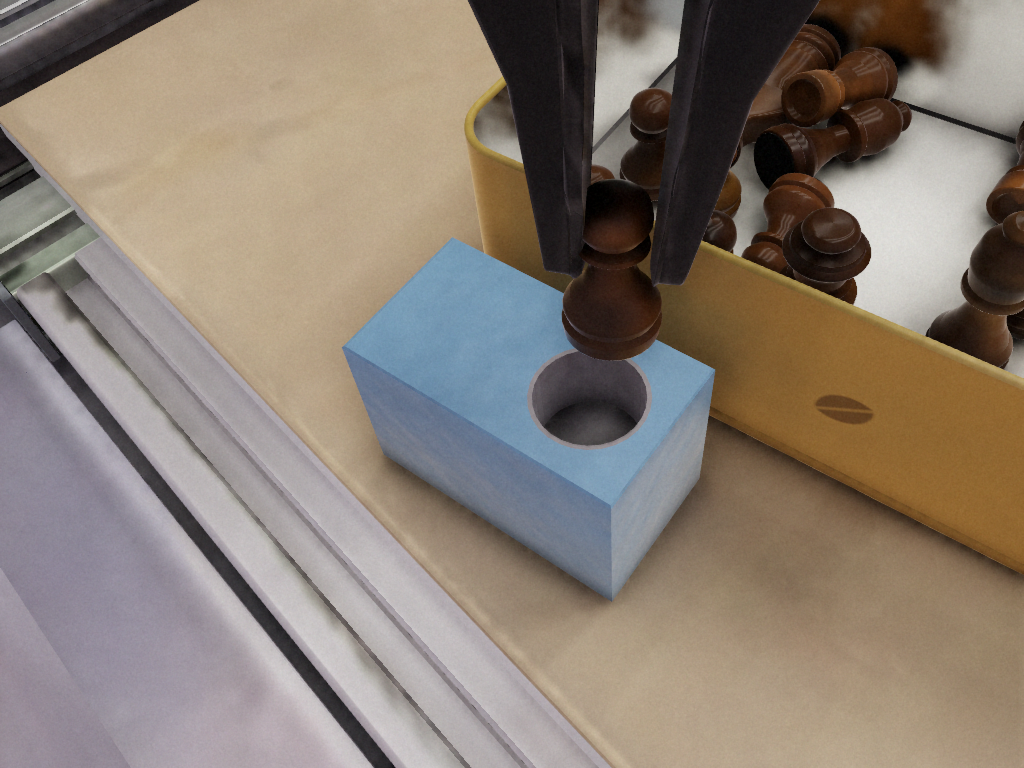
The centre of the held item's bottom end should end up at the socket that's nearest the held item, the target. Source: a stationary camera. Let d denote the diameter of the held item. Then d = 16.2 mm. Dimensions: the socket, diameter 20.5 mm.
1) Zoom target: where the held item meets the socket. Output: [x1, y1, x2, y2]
[440, 120, 840, 520]
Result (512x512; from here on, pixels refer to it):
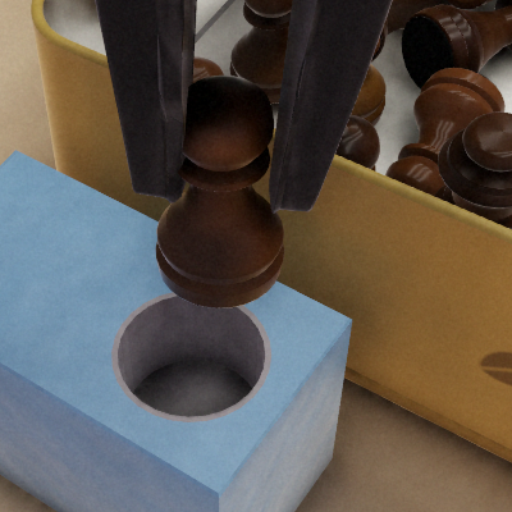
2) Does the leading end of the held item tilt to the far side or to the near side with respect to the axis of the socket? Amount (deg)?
7° to the near side
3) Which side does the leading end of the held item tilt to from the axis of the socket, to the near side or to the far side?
near side
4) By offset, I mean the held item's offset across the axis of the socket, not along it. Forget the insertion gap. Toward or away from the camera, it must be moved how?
Toward the camera
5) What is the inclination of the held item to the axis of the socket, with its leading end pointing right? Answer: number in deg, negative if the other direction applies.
-1
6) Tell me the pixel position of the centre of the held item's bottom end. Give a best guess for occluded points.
[219, 267]
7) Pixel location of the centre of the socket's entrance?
[190, 353]
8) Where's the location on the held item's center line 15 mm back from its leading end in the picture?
[221, 179]
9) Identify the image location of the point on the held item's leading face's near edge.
[221, 312]
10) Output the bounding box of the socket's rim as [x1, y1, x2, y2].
[117, 295, 264, 416]
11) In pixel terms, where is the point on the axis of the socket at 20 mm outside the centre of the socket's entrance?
[187, 265]
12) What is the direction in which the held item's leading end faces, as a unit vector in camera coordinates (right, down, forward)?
[0.06, 0.66, 0.75]
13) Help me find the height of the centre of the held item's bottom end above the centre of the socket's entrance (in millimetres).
17.5
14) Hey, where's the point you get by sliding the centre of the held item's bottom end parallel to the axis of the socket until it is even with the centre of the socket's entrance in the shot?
[219, 344]
